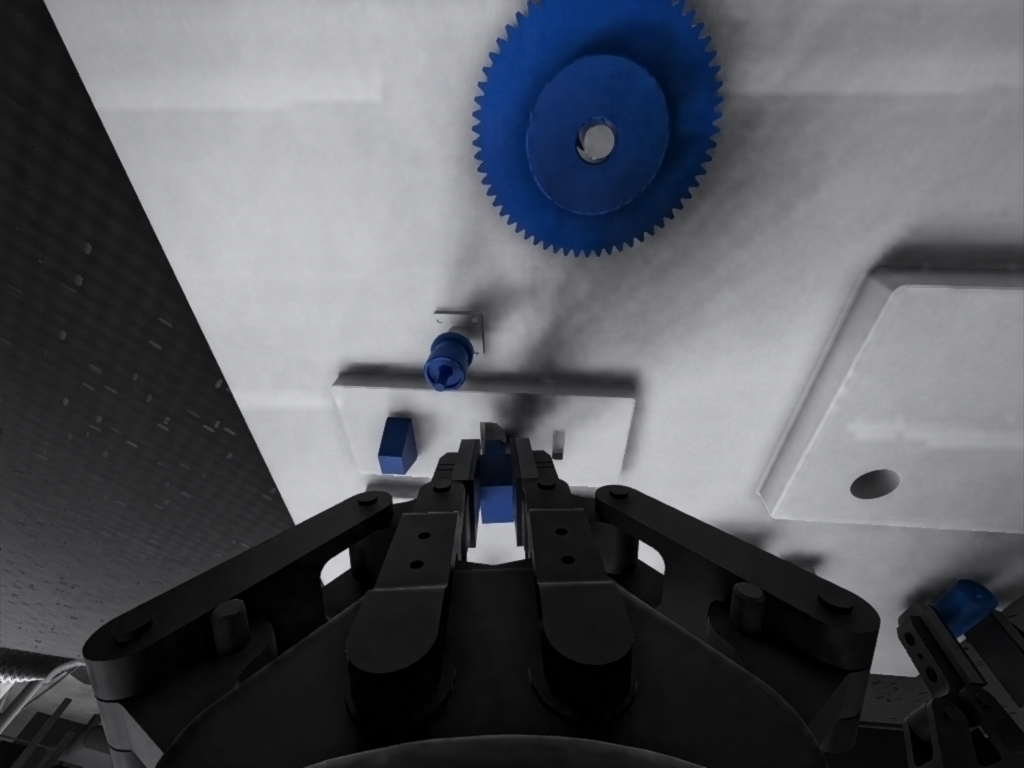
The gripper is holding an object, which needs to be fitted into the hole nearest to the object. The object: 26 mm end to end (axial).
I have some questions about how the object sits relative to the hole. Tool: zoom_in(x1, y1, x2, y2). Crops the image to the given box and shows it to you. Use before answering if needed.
zoom_in(420, 380, 550, 510)
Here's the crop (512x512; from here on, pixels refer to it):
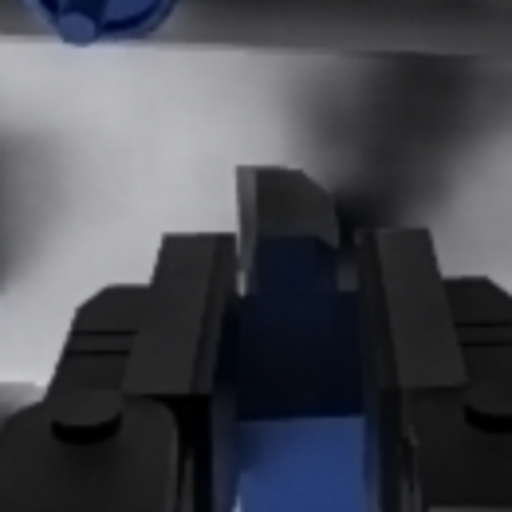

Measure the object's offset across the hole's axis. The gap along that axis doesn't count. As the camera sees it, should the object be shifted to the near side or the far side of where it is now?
the near side
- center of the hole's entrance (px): (285, 238)
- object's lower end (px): (300, 293)
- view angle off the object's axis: 45°
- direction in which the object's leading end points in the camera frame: [-0.04, -0.59, 0.81]
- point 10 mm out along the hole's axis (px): (274, 306)
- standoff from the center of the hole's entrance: 2.4 mm
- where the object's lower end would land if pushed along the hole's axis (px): (302, 276)
